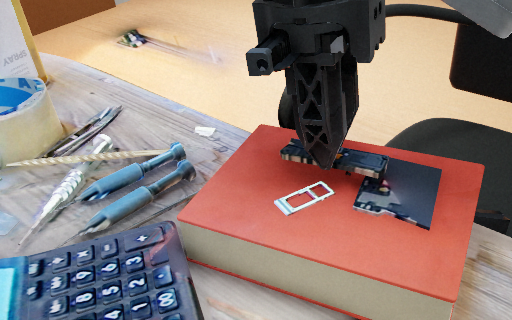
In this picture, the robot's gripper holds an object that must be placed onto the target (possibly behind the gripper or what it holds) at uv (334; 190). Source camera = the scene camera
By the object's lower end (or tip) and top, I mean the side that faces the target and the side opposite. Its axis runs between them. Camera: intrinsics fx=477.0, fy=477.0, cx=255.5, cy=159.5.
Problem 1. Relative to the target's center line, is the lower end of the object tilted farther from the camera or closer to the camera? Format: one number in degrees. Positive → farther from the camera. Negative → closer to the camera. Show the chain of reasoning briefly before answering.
If it were straight, the object would be seen about 54° from end-on
It's seen about 56° from end-on
Its top leans 56 - 54 = 2° farther from the camera, so its lower end points closer to the camera
Final answer: -2

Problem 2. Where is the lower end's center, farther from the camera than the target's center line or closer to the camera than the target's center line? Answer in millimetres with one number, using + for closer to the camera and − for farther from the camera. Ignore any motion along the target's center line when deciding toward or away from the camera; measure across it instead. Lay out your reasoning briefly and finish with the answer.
Lower end at [332, 159], target at [334, 190]
Gap along the axis ≈ 14.1 mm
Pushed straight on, it lands at [332, 177]
Its miss has a component of 12.9 px farther from the camera
Scale that way ≈ 0.98 px/mm
Offset = 12.9 / 0.98 = 13.2 mm
Final answer: -13.2
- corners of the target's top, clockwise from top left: [259, 122], [485, 164], [459, 302], [174, 217]
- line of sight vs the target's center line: 51°
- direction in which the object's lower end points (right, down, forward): [0.07, 0.82, 0.56]
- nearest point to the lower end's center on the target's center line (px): [334, 172]
